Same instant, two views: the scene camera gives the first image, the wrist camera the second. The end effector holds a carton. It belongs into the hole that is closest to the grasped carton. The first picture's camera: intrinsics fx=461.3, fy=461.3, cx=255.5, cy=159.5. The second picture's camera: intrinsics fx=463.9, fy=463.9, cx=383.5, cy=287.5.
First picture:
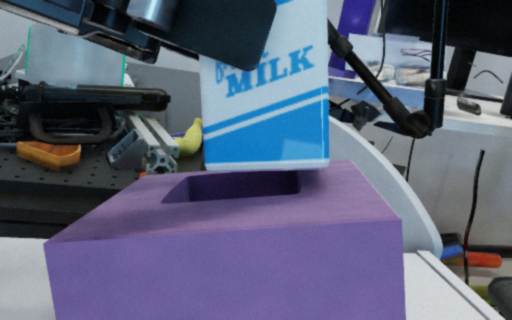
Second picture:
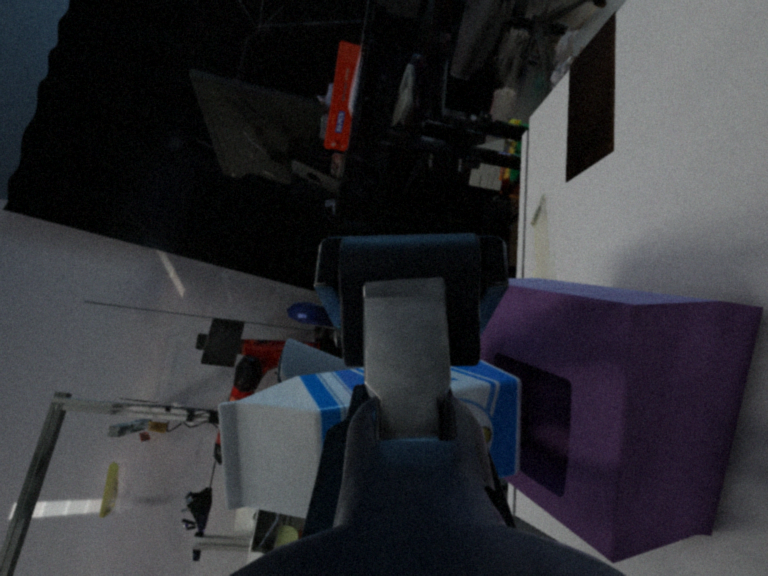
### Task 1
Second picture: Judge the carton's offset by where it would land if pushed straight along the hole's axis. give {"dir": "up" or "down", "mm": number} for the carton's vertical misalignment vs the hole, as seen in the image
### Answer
{"dir": "up", "mm": 5.8}
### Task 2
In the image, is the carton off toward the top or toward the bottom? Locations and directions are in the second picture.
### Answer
Top
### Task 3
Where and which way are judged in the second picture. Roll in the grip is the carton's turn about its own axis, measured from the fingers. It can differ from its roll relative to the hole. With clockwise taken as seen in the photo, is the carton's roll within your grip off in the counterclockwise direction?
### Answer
No
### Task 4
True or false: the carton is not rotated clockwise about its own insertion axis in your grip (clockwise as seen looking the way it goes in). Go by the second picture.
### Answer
False
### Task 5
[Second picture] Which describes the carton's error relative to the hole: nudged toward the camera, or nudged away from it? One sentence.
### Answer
It's nudged away from the camera.
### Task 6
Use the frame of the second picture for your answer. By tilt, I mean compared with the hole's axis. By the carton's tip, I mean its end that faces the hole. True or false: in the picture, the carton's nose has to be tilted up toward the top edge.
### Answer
False
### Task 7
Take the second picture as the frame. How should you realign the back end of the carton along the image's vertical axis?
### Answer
Tilt it up
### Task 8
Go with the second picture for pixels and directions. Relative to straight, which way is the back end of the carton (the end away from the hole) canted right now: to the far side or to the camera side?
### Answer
Far side
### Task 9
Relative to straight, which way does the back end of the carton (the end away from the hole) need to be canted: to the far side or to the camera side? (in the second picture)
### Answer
Camera side
